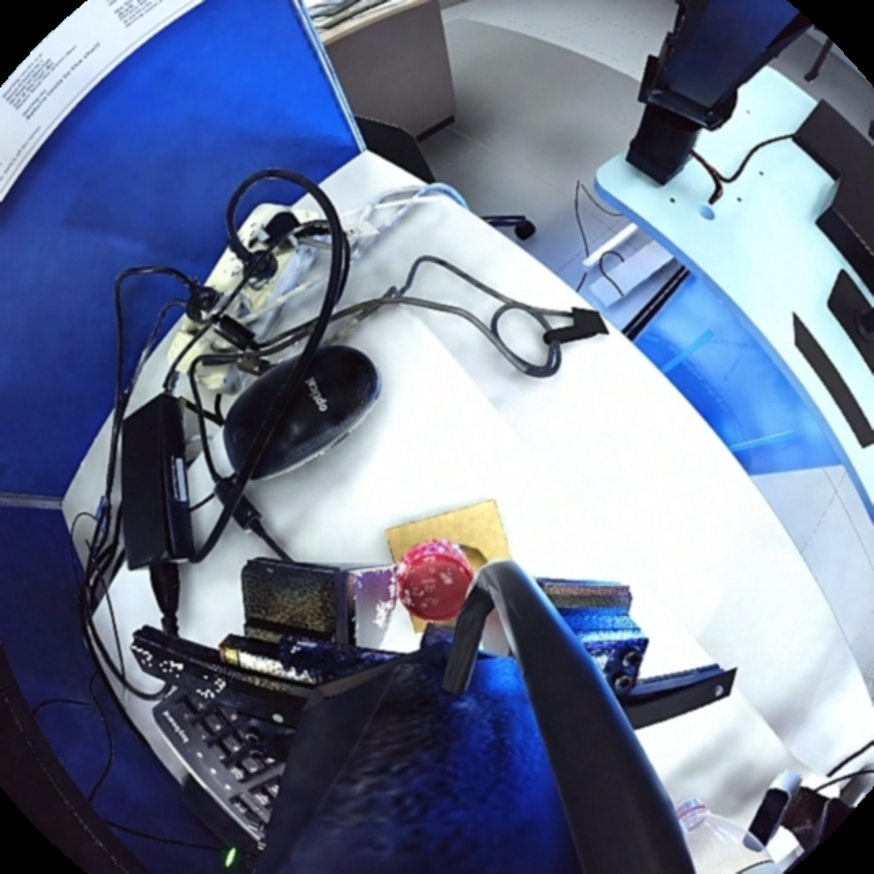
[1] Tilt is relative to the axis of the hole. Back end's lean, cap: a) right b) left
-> a
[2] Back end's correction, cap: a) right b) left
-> b
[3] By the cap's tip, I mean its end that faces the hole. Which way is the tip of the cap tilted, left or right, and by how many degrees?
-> Left, 8 degrees
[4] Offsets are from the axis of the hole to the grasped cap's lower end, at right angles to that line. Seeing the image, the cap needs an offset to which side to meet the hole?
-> The right
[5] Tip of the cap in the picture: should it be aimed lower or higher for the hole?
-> lower
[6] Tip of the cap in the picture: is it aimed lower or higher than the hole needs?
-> higher
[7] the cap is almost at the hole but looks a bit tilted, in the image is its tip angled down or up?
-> its tip is angled up.
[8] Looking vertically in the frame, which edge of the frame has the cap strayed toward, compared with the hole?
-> The top edge
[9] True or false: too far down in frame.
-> False
